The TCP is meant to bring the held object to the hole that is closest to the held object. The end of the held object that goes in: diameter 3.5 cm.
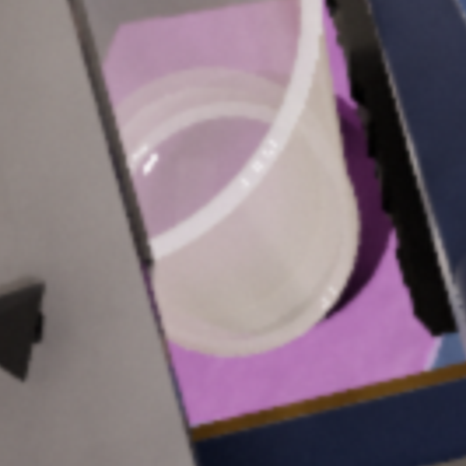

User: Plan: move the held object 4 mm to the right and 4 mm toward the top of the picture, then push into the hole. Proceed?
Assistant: No. Tilt the held object's rear end 2° to the right and 4° toward the bottom of the picture, pivoting on its leading end. Then make that move, and slide it straight in.
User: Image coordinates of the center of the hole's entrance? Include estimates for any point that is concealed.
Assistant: (260,201)
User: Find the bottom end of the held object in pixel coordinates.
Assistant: (230,228)
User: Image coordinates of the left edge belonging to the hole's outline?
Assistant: (130,204)
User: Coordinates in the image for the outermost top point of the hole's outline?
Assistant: (256,71)
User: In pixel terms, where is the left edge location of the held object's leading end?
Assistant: (105,231)
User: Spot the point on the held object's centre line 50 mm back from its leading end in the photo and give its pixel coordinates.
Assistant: (165,148)
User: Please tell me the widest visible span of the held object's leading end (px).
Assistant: 255 px
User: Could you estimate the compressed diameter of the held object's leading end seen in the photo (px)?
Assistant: 250 px
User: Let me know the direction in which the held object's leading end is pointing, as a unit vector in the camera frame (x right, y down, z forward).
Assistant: [0.25, 0.31, 0.92]
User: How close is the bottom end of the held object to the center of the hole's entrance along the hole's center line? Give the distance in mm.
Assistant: Unclear when looking along the axis: probably 0 to 29 mm. A side view would help.
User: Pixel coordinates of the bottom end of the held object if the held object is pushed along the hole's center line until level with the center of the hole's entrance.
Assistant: (233,231)
